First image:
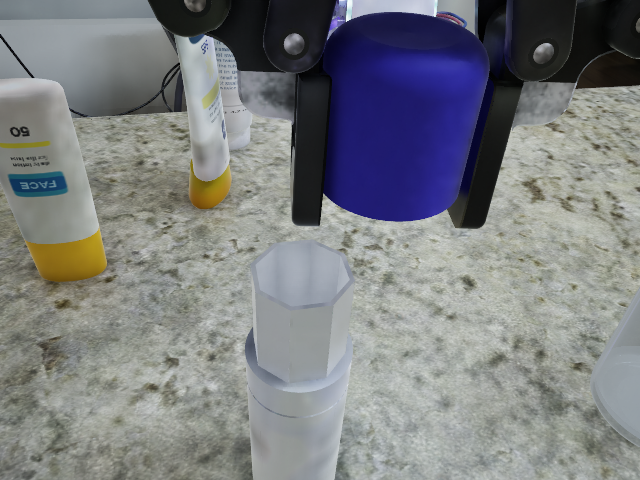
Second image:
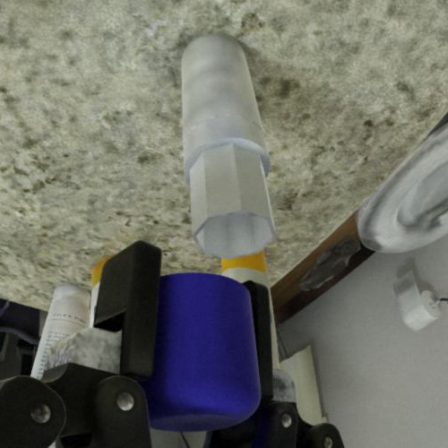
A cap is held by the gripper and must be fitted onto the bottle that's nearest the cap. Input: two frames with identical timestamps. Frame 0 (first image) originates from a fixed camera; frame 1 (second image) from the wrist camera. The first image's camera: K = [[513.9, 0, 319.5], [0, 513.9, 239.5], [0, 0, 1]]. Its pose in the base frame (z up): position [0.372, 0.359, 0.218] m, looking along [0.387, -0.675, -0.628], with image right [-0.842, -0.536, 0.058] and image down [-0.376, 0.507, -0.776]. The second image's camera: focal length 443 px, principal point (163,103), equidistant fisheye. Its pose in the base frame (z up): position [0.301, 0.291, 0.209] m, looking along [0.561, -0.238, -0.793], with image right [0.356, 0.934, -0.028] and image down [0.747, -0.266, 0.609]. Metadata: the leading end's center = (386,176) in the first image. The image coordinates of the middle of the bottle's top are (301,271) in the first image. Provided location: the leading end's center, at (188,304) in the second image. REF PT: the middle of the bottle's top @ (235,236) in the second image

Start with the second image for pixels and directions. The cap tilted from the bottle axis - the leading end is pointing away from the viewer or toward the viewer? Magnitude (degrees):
away, 1 degree
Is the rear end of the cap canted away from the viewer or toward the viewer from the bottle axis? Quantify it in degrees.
toward, 1 degree
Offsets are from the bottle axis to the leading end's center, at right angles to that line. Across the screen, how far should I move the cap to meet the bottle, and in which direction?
16 mm to the right
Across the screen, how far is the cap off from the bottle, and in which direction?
16 mm to the left
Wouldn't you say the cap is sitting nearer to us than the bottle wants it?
Yes
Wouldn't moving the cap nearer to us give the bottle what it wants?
No
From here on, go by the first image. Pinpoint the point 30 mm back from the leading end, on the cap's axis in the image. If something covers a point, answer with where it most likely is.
(405,59)
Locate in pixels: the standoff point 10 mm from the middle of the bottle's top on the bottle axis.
(303,245)
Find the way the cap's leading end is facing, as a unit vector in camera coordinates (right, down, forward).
[-0.05, 0.76, 0.65]
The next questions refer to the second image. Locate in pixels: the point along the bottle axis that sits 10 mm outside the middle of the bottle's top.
(237,260)
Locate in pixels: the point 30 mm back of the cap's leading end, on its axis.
(191,402)
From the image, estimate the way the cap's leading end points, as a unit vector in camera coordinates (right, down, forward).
[0.00, -0.60, 0.80]
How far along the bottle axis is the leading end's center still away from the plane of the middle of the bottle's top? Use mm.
32 mm
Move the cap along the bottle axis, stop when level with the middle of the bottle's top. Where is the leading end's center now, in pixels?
(187,218)
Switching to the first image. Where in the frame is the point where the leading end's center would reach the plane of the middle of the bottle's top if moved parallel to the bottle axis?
(371,270)
